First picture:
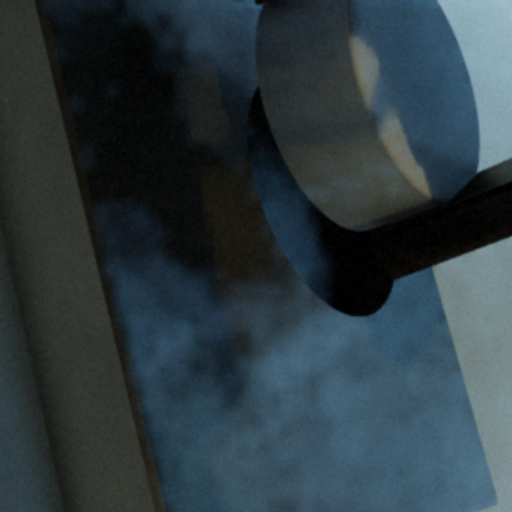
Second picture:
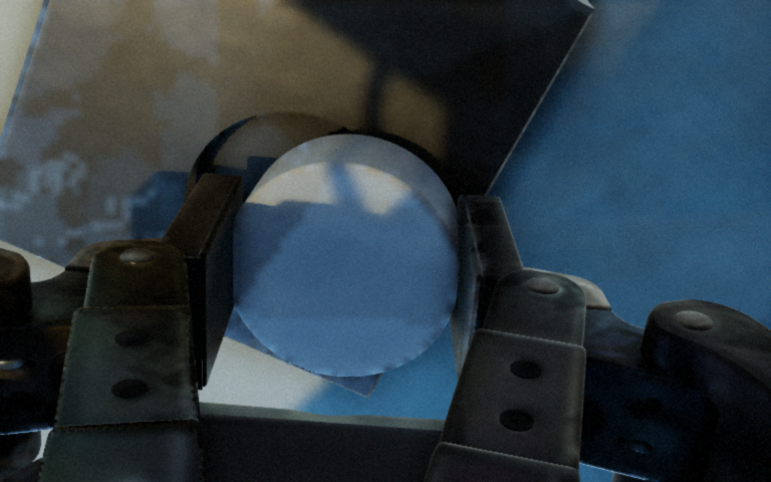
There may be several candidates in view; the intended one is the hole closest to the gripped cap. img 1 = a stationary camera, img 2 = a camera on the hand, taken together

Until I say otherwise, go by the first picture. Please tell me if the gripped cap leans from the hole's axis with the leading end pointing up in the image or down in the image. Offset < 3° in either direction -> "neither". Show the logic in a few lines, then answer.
Leading end at (331, 106)
10 mm back along its center line: (387, 86)
If it were straight, that would be at (386, 82)
The difference has a component of 4.4 px down in the image
At about 6.73 px/mm, that's 4.4 / 6.73 = 0.7 mm
Its back end leans asin(0.7 / 10) = 4° that way, so its leading end points up in the image
Answer: up
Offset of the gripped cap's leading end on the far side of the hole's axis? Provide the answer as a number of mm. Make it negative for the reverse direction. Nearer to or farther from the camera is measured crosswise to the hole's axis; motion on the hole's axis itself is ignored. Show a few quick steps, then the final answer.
The first picture: leading end at (331, 106), hole at (327, 192)
The second picture: leading end at (352, 239), hole at (291, 216)
Let g be the gap along the axis, d the offset away from the first picture's camera, and s the offset downward in the first picture
s ≈ -12.0 mm
In the first picture it looks 5.6 mm out along the axis: 0.89 g + 0.46 d + 0.02 s = 5.6
In the second picture it looks 0.5 mm out along the axis: 0.42 g + 0.89 d + 0.16 s = 0.5
Solving: g = 6.8 mm, d = -0.5 mm
Answer: -0.5
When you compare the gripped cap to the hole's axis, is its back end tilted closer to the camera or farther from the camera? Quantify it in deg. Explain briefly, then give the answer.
If it were straight, the gripped cap would be seen about 64° from end-on
It's seen about 63° from end-on
Its back end leans 64 - 63 = 1° closer to the camera, so its leading end points farther from the camera
Answer: 1° closer
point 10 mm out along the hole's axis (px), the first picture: (380, 171)
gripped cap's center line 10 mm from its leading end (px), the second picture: (344, 261)
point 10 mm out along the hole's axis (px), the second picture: (284, 238)
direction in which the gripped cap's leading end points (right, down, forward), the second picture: [0.10, -0.39, 0.91]
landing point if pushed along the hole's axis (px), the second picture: (355, 223)
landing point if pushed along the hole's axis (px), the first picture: (295, 122)
